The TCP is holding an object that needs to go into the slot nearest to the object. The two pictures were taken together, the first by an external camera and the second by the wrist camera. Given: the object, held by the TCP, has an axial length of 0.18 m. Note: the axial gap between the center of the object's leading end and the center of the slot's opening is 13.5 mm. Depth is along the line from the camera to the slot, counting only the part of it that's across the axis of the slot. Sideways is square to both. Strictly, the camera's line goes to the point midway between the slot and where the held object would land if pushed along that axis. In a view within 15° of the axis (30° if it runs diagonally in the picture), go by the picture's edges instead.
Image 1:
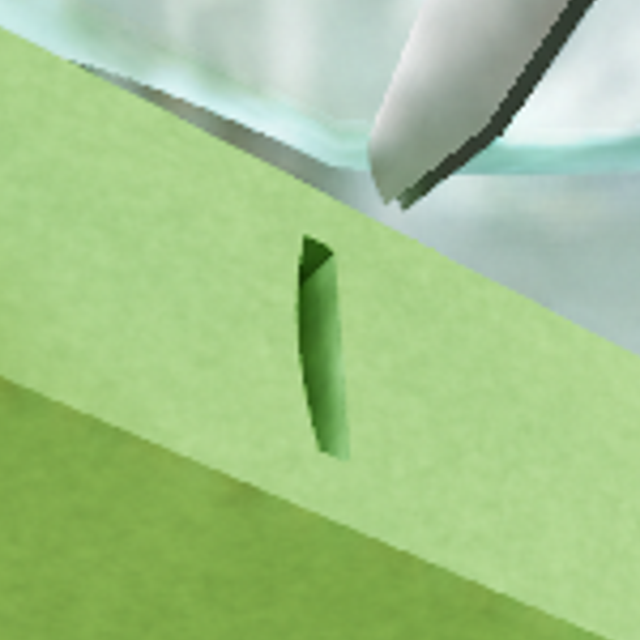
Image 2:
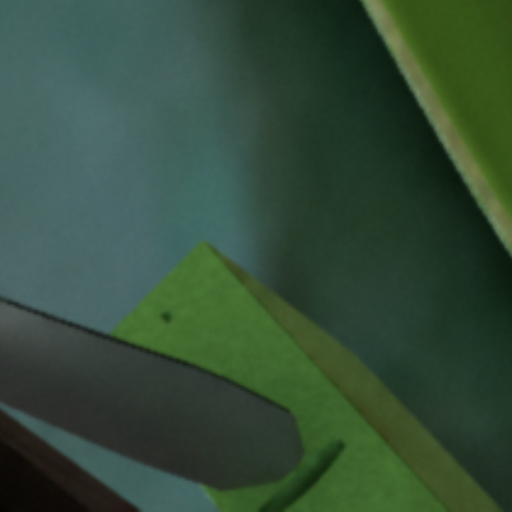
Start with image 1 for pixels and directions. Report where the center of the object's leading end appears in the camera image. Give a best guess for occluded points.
(382, 167)

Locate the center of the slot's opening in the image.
(320, 343)

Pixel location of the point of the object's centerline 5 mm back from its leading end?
(432, 89)

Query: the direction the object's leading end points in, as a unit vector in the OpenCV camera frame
[-0.44, 0.52, 0.73]

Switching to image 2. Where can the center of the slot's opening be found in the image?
(302, 481)

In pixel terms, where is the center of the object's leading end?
(288, 466)

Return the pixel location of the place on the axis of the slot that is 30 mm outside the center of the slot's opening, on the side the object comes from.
(182, 399)

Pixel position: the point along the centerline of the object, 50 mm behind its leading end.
(83, 375)

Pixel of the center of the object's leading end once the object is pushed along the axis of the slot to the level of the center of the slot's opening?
(341, 502)

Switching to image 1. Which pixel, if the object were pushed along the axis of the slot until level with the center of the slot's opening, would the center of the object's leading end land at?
(227, 330)

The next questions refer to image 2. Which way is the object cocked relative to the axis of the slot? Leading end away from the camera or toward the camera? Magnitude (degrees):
away, 7.8°

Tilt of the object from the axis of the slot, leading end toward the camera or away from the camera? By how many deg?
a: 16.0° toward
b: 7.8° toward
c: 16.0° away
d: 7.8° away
d

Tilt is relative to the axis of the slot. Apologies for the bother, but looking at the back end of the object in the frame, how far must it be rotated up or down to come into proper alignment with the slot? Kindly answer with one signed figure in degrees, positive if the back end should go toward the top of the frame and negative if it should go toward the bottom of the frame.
+5.3°

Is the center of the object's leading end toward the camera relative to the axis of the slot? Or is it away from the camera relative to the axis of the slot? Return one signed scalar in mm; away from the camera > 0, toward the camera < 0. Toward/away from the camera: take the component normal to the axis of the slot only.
-6.7

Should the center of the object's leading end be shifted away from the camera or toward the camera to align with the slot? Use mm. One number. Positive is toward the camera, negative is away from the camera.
-6.7
